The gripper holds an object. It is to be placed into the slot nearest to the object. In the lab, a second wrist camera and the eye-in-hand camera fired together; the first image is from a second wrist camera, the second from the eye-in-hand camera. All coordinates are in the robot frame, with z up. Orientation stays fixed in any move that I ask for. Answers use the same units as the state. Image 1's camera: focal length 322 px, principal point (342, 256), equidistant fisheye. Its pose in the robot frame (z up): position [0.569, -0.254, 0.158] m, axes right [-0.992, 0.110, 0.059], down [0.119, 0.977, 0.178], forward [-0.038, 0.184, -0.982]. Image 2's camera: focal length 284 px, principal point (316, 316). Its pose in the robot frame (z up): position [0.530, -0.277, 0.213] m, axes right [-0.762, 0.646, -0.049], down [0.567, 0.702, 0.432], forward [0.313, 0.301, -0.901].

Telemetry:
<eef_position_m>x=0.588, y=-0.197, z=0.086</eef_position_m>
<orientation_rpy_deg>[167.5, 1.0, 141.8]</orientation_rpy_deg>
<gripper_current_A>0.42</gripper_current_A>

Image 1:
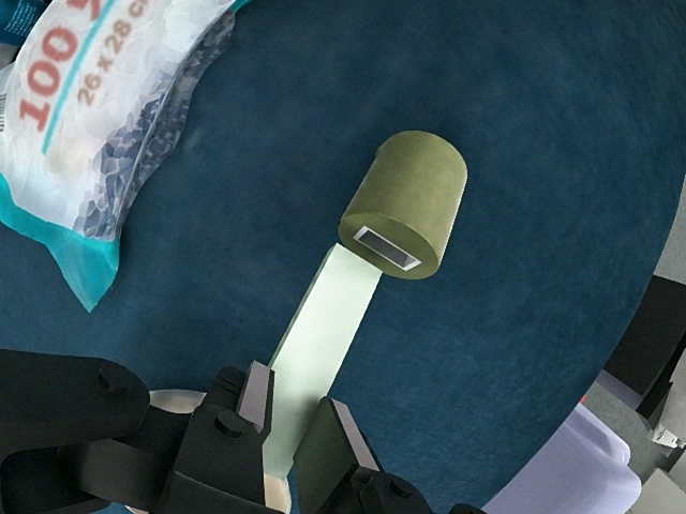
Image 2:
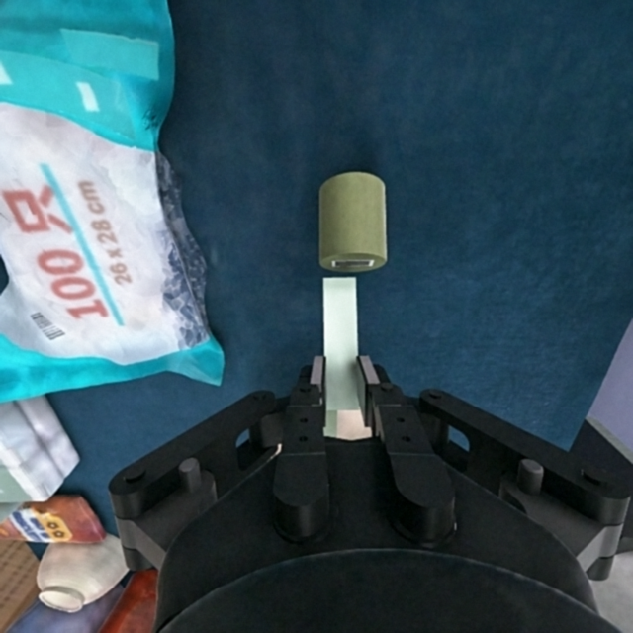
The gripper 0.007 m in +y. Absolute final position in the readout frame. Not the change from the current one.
x=0.588, y=-0.190, z=0.086
